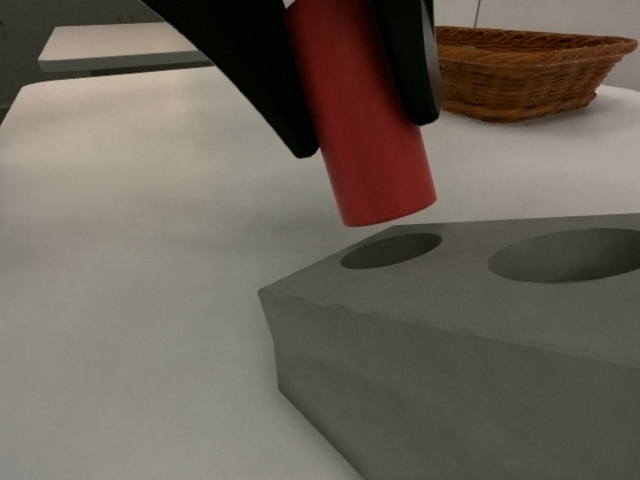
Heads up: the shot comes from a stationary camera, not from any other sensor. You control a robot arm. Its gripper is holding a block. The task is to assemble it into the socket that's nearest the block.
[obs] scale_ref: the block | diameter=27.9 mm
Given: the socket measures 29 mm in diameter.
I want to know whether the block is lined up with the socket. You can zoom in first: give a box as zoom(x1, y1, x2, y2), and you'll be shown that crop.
zoom(200, 0, 580, 380)
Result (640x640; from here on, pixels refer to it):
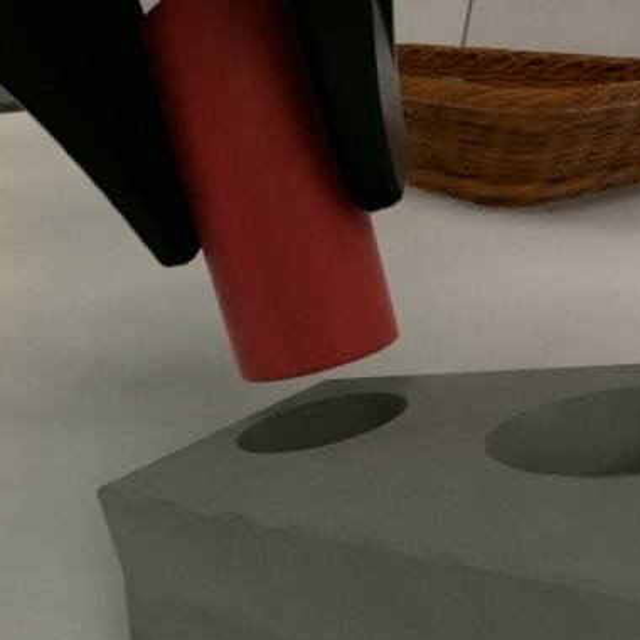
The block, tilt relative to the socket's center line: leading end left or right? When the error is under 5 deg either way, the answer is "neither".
neither
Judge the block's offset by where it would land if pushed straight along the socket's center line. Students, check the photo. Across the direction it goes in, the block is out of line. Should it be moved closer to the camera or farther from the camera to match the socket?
Closer
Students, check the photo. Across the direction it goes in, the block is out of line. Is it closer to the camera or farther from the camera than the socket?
Farther
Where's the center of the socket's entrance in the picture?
(319, 420)
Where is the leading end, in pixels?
(318, 357)
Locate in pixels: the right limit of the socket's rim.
(406, 399)
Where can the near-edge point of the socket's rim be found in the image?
(324, 445)
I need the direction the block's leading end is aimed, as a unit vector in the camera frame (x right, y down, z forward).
[0.29, 0.94, 0.19]
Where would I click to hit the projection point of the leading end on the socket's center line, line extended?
(305, 367)
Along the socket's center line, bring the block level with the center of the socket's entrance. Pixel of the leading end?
(331, 408)
